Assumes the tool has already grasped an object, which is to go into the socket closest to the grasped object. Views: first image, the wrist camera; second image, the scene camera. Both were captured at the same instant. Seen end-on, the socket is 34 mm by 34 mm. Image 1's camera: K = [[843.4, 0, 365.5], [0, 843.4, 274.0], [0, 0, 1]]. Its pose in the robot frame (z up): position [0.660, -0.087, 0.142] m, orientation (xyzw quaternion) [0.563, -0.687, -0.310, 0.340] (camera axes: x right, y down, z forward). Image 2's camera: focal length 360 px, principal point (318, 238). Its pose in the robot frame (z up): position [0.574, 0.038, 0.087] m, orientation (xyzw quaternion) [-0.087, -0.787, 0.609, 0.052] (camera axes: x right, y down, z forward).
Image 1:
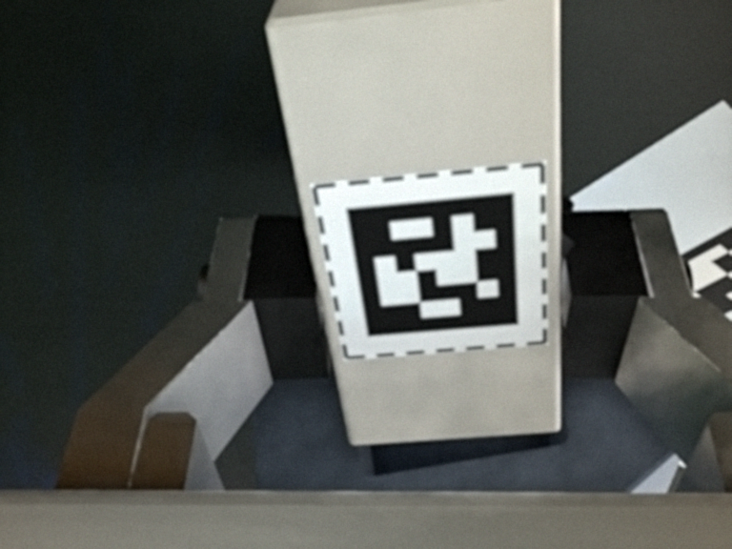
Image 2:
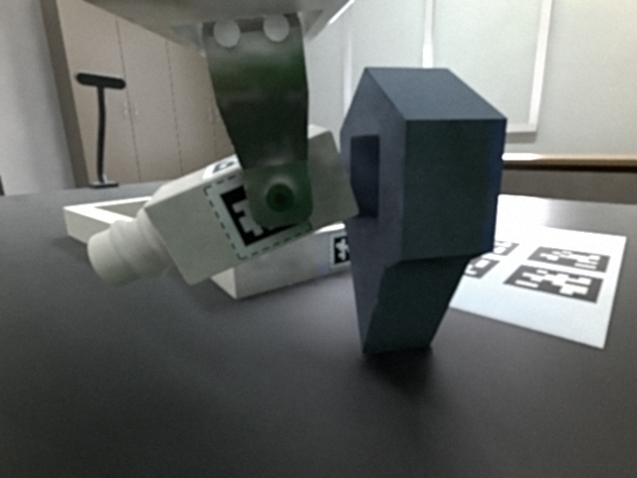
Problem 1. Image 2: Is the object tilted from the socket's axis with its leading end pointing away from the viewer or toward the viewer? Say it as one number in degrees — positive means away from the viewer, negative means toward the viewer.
-4
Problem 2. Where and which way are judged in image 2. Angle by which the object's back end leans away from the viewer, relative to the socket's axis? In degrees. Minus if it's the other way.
+4
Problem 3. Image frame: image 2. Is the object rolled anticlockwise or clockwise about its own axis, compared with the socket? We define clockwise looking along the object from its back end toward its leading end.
clockwise
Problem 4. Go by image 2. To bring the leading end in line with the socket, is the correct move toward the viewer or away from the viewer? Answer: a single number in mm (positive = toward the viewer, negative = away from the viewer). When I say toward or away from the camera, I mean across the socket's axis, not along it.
-0.8
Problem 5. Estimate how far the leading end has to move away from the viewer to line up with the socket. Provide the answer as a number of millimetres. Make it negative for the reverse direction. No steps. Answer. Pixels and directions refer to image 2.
+0.8
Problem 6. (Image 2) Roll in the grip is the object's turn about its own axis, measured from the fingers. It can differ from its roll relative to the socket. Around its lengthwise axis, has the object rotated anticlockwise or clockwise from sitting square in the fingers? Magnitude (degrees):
anticlockwise, 1 deg
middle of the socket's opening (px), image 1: (448, 368)
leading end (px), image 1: (449, 371)
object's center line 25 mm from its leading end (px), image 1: (435, 237)
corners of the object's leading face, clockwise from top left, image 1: (358, 319), (533, 305), (560, 434), (349, 448)
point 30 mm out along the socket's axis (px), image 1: (436, 268)
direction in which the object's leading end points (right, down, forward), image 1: [0.13, 0.81, 0.57]
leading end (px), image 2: (335, 166)
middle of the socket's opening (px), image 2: (362, 182)
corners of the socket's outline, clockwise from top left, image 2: (350, 136), (380, 133), (378, 236), (350, 218)
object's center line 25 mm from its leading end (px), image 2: (271, 192)
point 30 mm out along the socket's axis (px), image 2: (282, 185)
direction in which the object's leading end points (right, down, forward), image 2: [0.92, -0.39, 0.05]
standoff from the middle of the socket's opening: 10.6 mm
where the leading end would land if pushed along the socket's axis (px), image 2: (363, 165)
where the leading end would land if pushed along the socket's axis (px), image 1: (452, 401)
